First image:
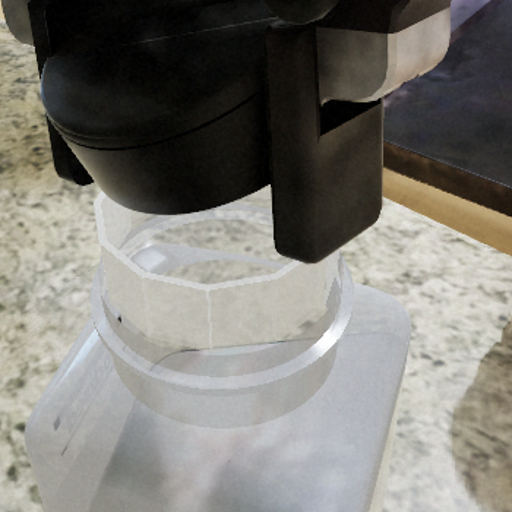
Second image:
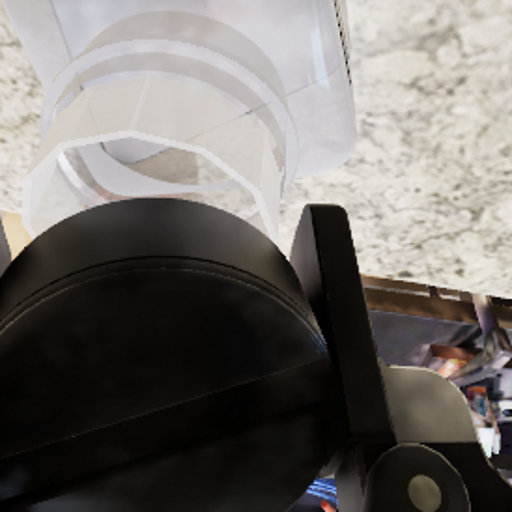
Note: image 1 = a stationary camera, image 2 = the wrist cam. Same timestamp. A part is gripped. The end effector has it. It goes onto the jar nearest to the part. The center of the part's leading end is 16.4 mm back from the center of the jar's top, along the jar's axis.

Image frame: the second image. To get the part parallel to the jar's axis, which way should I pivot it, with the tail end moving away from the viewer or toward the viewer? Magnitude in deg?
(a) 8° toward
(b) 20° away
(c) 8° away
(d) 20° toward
b
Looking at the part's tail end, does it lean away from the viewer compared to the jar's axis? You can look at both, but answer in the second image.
no
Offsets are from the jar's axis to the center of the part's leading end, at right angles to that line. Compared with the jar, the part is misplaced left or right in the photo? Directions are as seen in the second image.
Right
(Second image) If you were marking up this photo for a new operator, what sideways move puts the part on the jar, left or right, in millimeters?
Left, 5 mm
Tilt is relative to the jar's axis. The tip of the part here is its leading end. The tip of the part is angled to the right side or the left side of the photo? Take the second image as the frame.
It is angled to the left side.
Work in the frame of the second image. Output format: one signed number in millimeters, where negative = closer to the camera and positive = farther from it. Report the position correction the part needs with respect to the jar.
-6
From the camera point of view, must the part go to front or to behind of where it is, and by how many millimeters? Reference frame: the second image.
To front, 6 mm
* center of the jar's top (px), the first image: (215, 203)
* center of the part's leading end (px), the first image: (219, 107)
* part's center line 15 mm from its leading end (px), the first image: (184, 44)
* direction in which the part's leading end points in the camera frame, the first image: [0.45, 0.63, 0.63]
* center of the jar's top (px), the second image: (146, 231)
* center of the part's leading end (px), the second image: (150, 335)
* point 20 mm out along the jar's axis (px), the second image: (120, 328)
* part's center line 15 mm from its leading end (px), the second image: (153, 407)
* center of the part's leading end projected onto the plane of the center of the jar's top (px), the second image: (167, 258)
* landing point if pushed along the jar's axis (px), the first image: (222, 178)
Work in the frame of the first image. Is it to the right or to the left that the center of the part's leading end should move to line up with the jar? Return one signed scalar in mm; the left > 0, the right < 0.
2
